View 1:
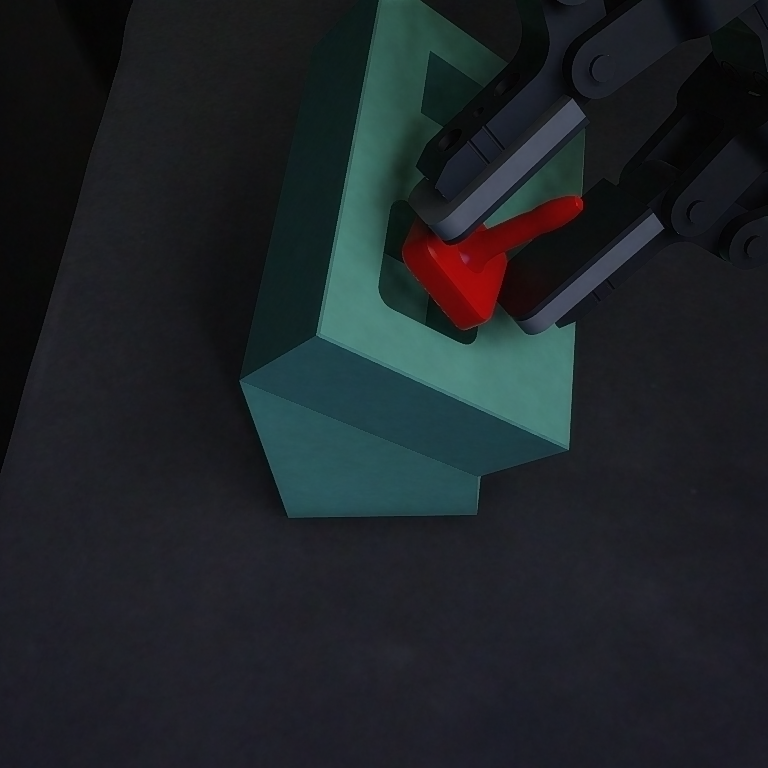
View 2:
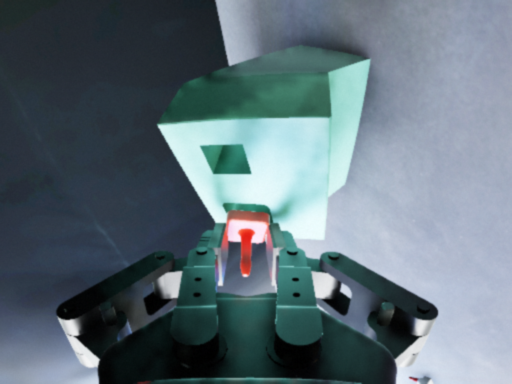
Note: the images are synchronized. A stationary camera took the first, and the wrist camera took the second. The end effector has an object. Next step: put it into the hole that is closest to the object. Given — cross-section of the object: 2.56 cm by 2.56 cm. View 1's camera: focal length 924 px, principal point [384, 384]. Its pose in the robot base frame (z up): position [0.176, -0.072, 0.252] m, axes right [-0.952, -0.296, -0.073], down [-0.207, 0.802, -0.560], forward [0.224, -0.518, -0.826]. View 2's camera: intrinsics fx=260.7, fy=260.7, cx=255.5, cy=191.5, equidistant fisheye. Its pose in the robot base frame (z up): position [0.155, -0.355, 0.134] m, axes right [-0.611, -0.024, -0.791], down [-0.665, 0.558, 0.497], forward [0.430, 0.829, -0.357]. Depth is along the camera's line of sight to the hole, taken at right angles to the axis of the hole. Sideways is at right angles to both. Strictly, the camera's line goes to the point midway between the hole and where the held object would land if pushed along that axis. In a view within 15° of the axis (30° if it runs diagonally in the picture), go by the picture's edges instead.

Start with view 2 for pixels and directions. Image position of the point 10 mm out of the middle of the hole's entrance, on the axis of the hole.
[246, 230]

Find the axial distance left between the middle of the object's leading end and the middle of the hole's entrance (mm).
4

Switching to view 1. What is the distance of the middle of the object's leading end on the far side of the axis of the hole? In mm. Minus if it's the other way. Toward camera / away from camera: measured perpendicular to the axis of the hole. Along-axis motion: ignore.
-1

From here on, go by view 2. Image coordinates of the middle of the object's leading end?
[246, 222]

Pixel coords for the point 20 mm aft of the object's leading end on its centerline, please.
[246, 250]

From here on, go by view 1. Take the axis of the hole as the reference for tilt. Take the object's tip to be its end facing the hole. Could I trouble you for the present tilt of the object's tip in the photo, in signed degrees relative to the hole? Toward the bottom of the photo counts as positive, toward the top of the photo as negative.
-5°

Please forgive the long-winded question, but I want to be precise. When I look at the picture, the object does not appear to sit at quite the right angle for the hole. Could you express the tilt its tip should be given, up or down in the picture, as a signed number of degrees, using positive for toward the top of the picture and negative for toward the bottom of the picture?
-5°

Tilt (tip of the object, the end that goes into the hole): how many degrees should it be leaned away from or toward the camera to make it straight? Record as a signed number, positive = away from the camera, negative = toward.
11°

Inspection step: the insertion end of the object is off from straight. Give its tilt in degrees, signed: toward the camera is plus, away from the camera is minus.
11°

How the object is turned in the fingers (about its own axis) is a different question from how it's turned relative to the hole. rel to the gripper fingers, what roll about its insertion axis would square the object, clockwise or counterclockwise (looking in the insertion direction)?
counterclockwise

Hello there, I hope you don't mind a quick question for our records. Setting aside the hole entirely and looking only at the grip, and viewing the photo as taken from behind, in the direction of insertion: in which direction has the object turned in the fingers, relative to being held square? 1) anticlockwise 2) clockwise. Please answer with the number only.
2

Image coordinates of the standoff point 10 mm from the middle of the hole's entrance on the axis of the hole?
[462, 256]

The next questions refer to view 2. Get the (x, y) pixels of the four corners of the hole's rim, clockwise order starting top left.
[220, 202], [268, 204], [274, 228], [233, 225]

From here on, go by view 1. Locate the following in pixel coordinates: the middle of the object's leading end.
[443, 264]

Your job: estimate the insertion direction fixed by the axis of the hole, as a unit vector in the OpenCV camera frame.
[-0.59, 0.27, 0.76]

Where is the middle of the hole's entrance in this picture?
[434, 272]

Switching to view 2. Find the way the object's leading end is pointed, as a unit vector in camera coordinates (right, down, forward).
[0.00, -0.75, 0.66]

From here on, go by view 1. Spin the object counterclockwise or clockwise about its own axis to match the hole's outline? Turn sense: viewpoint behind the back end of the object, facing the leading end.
counterclockwise

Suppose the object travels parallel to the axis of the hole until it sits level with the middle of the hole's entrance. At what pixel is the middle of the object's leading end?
[431, 270]

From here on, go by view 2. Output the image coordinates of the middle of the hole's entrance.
[249, 216]

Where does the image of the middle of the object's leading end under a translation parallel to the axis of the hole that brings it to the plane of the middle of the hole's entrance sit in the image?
[247, 216]

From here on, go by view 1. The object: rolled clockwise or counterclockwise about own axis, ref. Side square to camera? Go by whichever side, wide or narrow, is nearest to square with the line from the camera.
counterclockwise
